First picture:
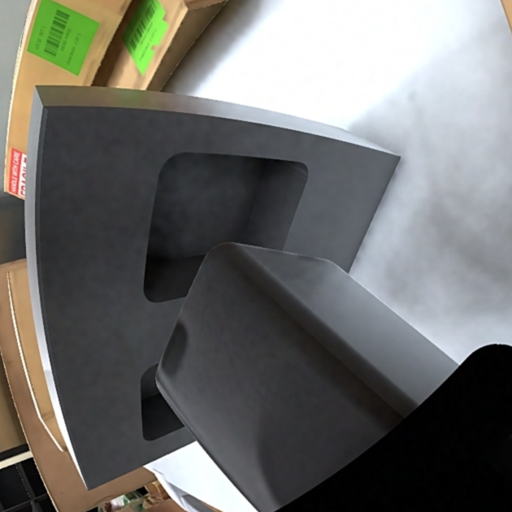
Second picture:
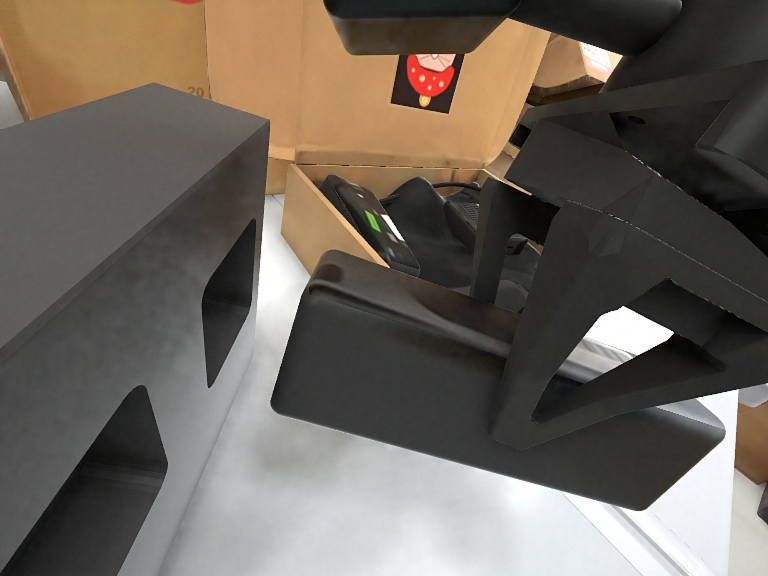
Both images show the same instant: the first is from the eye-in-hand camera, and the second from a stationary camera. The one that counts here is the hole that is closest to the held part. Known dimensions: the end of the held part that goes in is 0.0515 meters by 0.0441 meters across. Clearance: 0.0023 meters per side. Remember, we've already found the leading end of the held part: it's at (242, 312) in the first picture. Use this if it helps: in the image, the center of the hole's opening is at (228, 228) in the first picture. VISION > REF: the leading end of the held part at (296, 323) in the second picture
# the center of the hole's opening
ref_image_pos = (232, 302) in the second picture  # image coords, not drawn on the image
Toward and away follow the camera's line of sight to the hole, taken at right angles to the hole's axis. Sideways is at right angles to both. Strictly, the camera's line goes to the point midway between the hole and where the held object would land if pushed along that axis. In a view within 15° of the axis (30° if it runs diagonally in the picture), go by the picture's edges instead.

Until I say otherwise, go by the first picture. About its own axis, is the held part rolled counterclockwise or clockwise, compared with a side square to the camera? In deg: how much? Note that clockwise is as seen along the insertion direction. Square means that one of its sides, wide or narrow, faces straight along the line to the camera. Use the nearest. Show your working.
Across its leading end, its midline runs from (214, 366) to (276, 249)
Square to the camera, that would run from (192, 364) to (293, 261)
So it's rolled about 30° counterclockwise
Answer: counterclockwise, 30°
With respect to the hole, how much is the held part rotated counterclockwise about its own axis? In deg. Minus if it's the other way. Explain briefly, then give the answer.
Across its leading end, its midline runs from (214, 366) to (276, 249)
Matched to the hole, that would run from (228, 362) to (261, 249)
So it's rolled about 15° clockwise
Answer: -15
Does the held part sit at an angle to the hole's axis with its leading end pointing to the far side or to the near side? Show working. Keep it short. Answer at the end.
Leading end at (242, 312)
30 mm back along its center line: (316, 385)
If it were straight, that would be at (314, 384)
The difference has a component of 2.8 px to the far side
At about 1.46 px/mm, that's 2.8 / 1.46 = 1.9 mm
Its back end leans asin(1.9 / 30) = 4° that way, so its leading end points to the near side
Answer: near side
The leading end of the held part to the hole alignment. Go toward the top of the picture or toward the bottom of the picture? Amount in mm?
up, 15.2 mm
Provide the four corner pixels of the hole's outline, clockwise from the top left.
(163, 151), (313, 163), (273, 278), (142, 306)
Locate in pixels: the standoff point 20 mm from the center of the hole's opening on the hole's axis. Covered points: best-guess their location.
(264, 259)
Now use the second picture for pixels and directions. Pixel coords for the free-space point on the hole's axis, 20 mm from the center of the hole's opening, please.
(283, 314)
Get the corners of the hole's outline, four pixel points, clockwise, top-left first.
(257, 211), (251, 308), (208, 394), (200, 291)
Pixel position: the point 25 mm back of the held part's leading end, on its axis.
(362, 343)
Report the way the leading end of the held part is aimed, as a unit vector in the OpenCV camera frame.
[-0.94, -0.31, -0.15]
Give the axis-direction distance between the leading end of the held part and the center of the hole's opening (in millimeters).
27.0 mm
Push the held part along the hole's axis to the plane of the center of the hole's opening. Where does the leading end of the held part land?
(219, 305)
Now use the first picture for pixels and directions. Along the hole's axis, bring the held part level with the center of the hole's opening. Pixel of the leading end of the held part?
(196, 263)
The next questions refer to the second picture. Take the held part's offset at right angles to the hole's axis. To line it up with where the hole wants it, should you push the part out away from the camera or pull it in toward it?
Push out
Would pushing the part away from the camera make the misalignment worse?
No
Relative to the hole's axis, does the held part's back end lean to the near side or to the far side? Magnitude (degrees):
far side, 1°
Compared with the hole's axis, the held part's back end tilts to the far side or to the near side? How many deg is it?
far side, 1°
